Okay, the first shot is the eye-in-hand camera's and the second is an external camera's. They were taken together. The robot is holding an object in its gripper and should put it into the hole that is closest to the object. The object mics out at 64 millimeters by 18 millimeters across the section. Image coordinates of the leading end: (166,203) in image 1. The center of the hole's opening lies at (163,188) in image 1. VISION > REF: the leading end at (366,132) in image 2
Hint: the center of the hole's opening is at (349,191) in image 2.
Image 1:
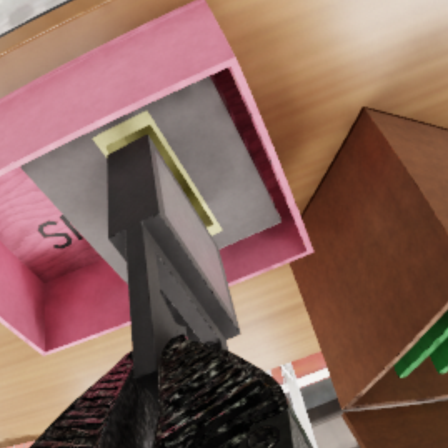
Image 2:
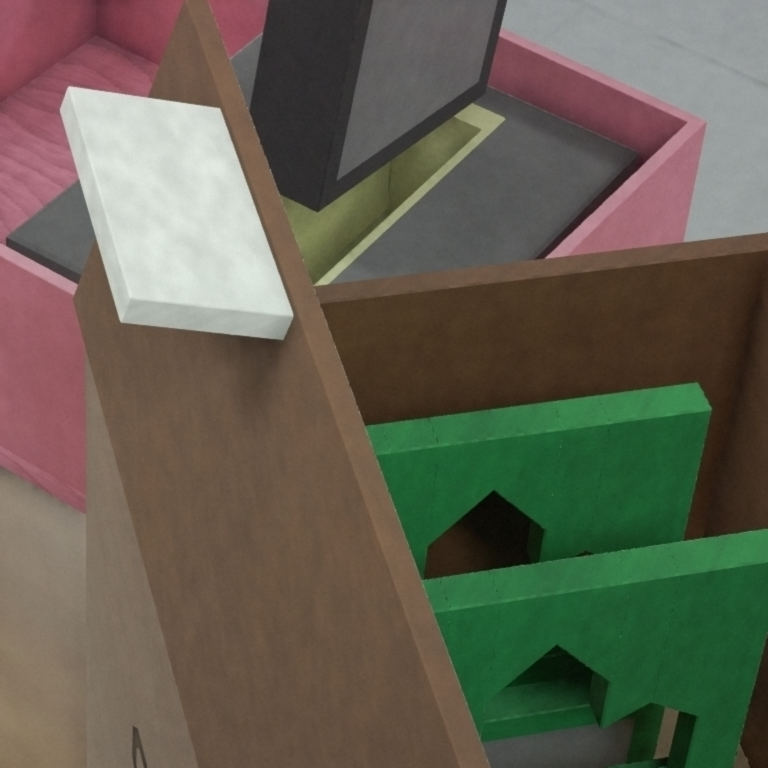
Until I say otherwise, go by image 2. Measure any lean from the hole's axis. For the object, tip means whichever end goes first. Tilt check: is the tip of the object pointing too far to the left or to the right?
left
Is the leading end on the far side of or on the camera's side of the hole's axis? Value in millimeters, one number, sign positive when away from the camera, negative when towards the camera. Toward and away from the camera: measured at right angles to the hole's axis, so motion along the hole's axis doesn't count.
+2.5
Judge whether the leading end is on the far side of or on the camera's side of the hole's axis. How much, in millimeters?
far side, 2.5 mm
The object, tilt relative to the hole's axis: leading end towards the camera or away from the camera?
towards
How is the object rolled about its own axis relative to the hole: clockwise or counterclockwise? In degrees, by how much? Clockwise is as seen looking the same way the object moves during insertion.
counterclockwise, 1 deg
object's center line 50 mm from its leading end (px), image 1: (180,287)
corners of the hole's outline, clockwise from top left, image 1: (104,146), (149,124), (214,224), (174,241)
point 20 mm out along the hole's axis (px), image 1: (170,221)
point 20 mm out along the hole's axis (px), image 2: (356,109)
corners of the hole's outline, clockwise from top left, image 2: (208,257), (397,91), (482,129), (297,300)
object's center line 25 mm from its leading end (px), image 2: (389,19)
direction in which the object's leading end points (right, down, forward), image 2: [-0.18, 0.80, 0.57]
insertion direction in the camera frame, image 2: [-0.07, 0.73, 0.68]
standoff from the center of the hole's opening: 12.7 mm
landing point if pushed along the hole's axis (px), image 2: (361,184)
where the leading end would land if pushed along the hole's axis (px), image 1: (161,183)
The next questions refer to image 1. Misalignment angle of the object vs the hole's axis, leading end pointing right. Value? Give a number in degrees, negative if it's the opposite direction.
+1
